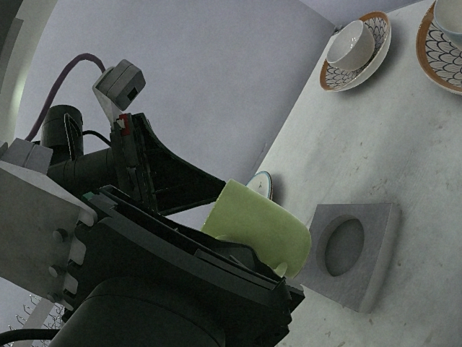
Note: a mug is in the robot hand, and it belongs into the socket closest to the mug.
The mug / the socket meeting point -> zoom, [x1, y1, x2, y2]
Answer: [210, 127, 430, 347]
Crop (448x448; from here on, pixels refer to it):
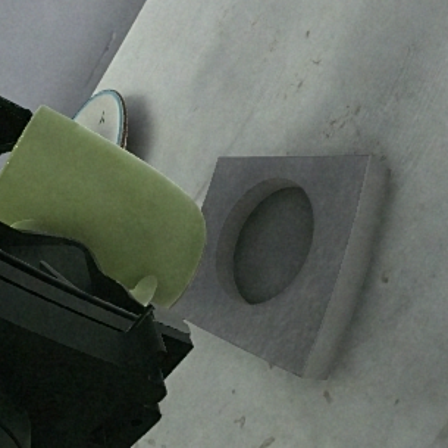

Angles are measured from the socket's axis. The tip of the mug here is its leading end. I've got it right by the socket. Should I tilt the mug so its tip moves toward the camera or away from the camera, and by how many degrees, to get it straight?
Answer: Tip away from the camera, 15°

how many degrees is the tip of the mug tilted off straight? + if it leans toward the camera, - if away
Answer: +15°

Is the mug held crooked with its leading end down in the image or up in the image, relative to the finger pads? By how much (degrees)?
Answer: up, 2°

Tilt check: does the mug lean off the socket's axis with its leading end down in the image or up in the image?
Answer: down

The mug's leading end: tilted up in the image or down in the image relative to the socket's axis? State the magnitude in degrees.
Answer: down, 5°

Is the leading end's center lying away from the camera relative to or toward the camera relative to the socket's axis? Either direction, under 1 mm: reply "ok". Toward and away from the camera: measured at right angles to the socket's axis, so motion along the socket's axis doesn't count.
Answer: away

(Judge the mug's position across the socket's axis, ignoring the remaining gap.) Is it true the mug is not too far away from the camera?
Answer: No
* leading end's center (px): (176, 266)
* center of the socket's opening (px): (260, 239)
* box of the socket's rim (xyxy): [215, 177, 313, 304]
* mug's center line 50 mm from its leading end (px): (93, 225)
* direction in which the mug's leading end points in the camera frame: [0.88, 0.48, -0.05]
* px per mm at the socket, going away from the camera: 1.2
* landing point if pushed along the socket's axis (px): (231, 284)
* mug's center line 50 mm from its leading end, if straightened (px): (96, 238)
